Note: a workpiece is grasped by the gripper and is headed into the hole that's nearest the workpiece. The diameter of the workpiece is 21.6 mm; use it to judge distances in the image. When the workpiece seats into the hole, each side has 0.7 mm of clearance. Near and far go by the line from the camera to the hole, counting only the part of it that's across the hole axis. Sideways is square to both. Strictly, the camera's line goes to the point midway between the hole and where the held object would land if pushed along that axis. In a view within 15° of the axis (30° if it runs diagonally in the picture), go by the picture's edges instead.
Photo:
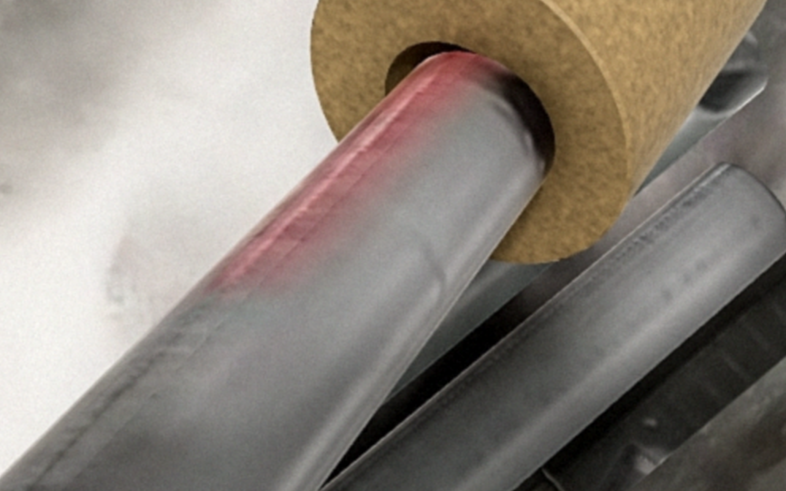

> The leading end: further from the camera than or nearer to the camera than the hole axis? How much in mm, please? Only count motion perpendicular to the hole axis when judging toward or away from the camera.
3.2 mm nearer

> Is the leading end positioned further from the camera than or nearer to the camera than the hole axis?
nearer

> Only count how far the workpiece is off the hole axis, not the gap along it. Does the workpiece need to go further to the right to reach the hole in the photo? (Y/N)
N

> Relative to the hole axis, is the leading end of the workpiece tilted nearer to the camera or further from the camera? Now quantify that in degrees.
4° further

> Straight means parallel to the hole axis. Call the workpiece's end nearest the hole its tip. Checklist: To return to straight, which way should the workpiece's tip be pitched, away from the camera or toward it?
The tip should be pitched 4° toward the camera.

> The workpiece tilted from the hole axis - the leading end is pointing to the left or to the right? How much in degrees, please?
1° left
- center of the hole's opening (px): (459, 120)
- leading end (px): (476, 128)
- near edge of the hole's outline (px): (503, 72)
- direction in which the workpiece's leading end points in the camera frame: [0.45, -0.60, 0.66]
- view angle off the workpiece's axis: 43°
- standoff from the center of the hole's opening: 1.9 mm
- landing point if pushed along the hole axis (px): (484, 120)
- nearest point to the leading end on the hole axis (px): (451, 128)
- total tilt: 4°
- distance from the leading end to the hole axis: 4.0 mm
